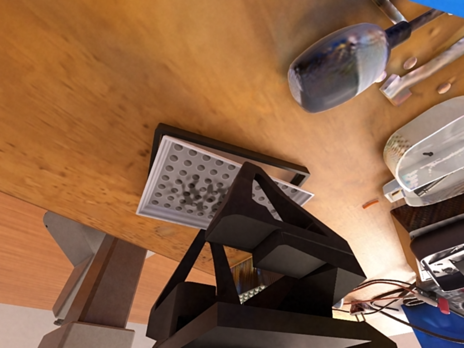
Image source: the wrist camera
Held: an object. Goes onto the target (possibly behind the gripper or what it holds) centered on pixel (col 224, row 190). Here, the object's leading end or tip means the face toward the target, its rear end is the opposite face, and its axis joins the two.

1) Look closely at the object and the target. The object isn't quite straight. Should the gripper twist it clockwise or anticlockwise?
anticlockwise

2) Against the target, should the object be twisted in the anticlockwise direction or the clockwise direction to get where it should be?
anticlockwise

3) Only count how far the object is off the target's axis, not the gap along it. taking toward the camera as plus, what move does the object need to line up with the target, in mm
-6.5 mm

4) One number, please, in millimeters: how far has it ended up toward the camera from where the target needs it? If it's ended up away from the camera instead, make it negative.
+6.5 mm

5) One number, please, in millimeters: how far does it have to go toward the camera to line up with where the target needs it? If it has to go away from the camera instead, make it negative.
-6.5 mm
